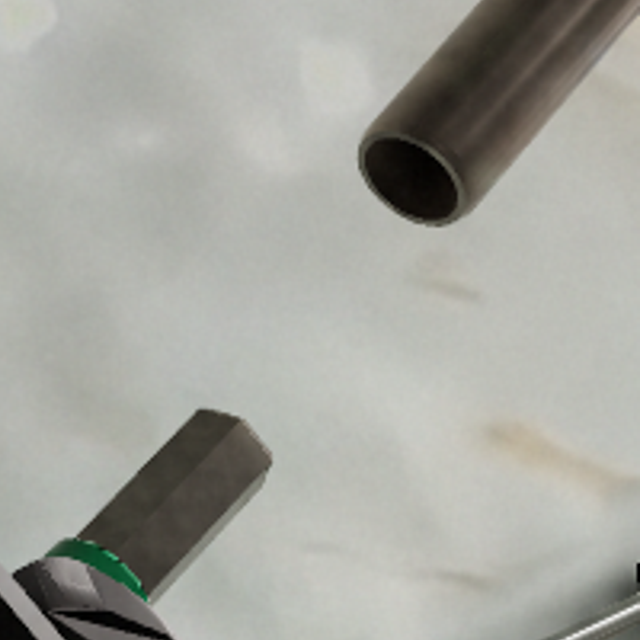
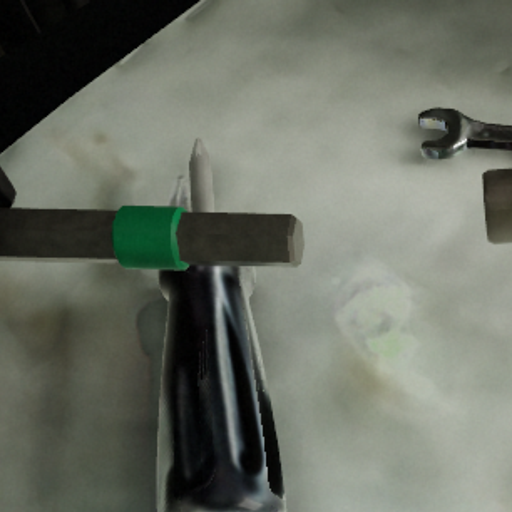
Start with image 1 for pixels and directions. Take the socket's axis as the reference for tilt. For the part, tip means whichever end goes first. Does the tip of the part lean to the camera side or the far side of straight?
It leans to the far side, by 5.0°.
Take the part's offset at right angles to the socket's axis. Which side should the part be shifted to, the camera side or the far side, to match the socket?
The camera side, 1.6 mm.
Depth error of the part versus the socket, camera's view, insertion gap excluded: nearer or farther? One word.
farther
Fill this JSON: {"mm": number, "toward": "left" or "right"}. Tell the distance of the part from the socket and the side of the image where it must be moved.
{"mm": 3.5, "toward": "left"}
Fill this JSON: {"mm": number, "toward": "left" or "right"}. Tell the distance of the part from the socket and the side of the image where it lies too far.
{"mm": 3.5, "toward": "right"}
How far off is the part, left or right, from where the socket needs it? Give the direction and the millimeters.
3.5 mm right
